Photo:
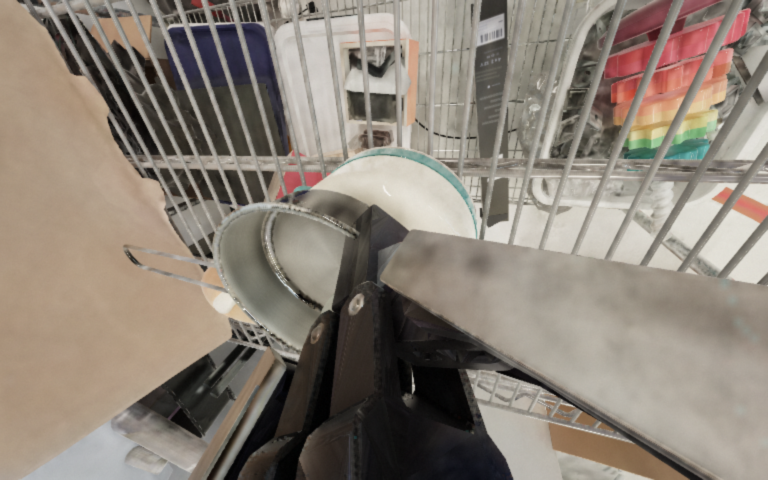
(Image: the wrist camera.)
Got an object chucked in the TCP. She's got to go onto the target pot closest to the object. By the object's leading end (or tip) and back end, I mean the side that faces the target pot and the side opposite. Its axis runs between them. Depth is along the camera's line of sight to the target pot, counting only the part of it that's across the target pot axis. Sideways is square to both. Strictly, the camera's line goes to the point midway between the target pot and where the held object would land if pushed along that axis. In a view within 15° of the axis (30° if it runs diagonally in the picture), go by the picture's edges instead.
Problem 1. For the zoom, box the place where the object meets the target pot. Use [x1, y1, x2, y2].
[70, 0, 530, 460]
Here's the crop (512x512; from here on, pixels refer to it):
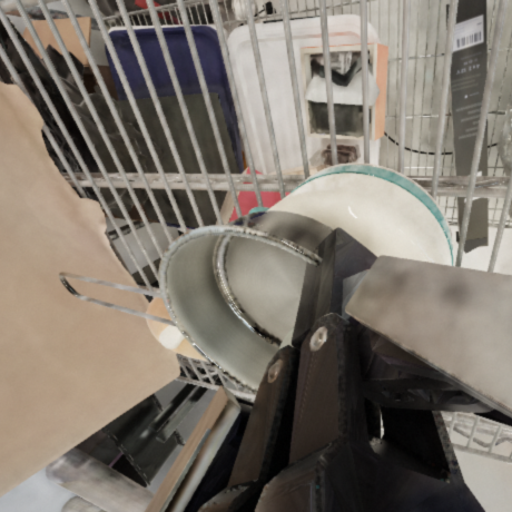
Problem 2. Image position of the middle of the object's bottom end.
[300, 294]
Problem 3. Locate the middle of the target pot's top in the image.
[334, 307]
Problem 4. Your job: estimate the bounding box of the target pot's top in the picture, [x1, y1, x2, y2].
[243, 212, 439, 375]
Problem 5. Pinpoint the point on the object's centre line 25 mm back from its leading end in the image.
[273, 333]
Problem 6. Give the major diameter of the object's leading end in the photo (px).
185 px
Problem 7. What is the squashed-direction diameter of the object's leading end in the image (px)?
125 px
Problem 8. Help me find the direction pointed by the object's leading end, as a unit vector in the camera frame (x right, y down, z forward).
[0.30, -0.56, 0.78]
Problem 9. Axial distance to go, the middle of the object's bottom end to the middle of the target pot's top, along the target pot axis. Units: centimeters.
1.4 cm
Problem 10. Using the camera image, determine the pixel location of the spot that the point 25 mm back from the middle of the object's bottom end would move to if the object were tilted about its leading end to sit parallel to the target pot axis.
[274, 332]
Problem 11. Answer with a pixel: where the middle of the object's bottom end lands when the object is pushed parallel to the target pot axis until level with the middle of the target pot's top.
[311, 278]
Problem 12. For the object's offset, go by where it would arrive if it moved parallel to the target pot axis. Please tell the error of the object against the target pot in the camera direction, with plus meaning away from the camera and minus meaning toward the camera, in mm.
-10 mm
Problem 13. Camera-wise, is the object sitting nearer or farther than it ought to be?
nearer
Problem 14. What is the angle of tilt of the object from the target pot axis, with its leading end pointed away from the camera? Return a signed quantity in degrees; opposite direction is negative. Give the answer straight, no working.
-3
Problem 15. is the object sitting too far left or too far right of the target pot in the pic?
too far left
